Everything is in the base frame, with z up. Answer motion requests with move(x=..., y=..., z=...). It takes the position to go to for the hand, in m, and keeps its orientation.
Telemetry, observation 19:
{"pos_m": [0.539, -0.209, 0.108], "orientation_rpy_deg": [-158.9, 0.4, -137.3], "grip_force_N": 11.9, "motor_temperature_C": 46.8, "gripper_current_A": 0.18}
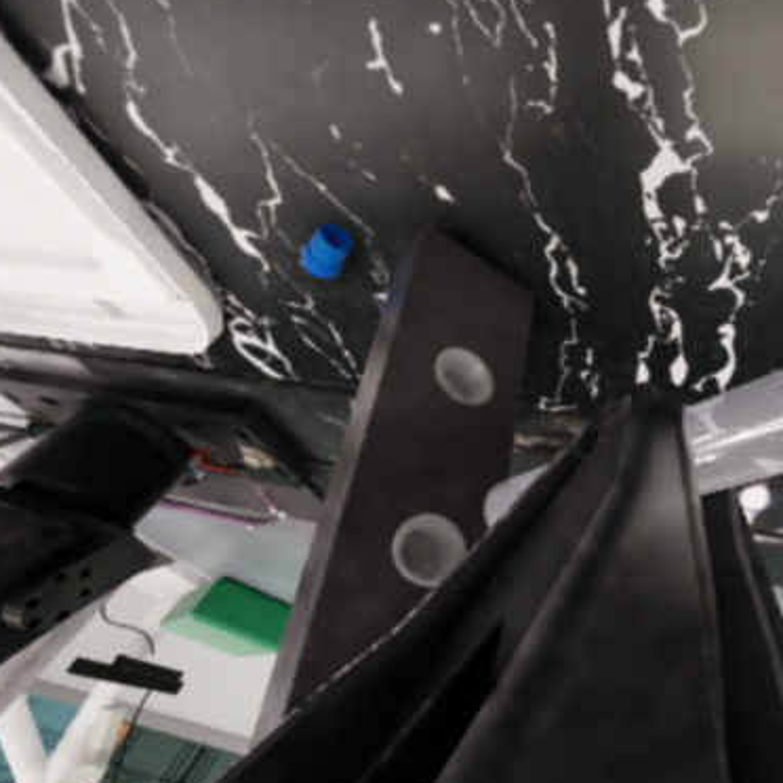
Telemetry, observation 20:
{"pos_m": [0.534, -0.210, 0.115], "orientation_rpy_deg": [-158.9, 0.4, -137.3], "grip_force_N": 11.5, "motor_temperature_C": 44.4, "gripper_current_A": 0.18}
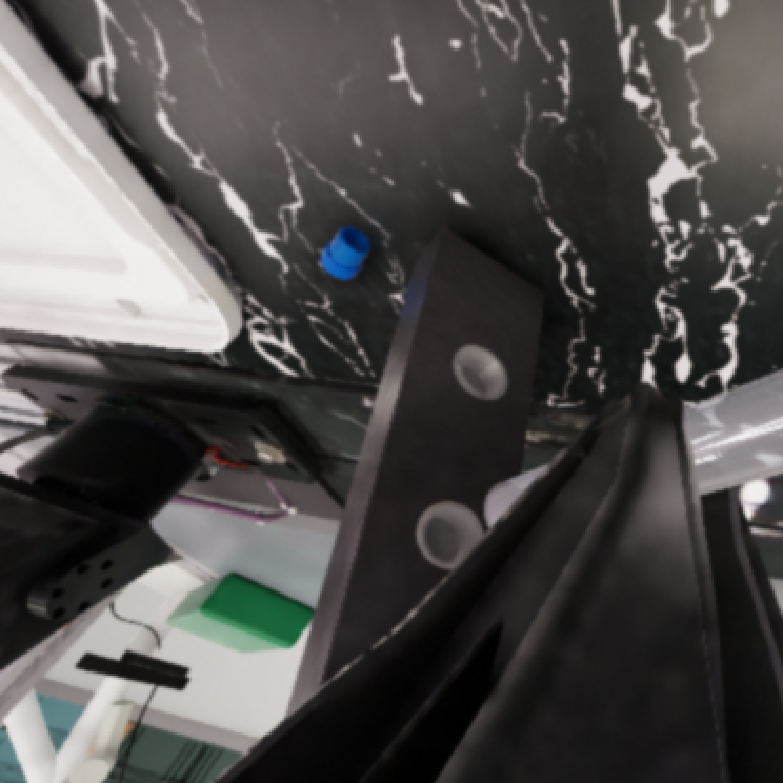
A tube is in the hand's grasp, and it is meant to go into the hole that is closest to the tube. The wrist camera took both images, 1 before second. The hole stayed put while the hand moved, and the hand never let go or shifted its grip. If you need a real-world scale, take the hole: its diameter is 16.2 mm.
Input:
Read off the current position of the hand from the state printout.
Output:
[0.534, -0.210, 0.115]
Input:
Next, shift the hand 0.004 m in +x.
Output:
move(x=0.538, y=-0.210, z=0.115)
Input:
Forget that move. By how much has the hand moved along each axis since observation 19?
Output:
[-0.005, -0.001, 0.007]
